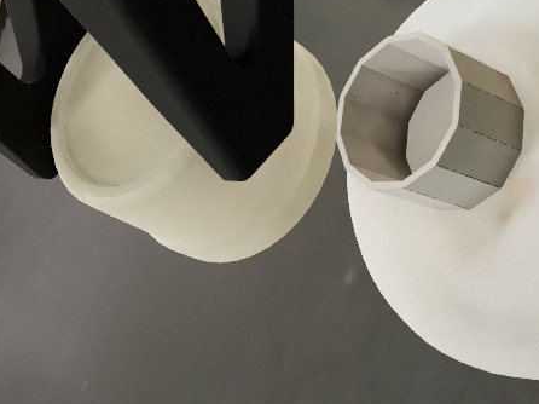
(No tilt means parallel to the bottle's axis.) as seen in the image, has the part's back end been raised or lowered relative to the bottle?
it's been raised.
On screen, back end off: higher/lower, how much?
Higher, 9°
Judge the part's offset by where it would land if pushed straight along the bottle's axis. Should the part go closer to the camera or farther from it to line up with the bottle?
Farther
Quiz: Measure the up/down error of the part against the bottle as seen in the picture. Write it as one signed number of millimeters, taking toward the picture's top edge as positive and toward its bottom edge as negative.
-15.5 mm
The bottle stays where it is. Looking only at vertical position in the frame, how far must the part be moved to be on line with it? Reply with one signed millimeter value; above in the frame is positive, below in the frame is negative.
+15.5 mm
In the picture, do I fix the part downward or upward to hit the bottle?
Fix it upward in the picture.
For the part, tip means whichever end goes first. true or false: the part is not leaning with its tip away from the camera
false
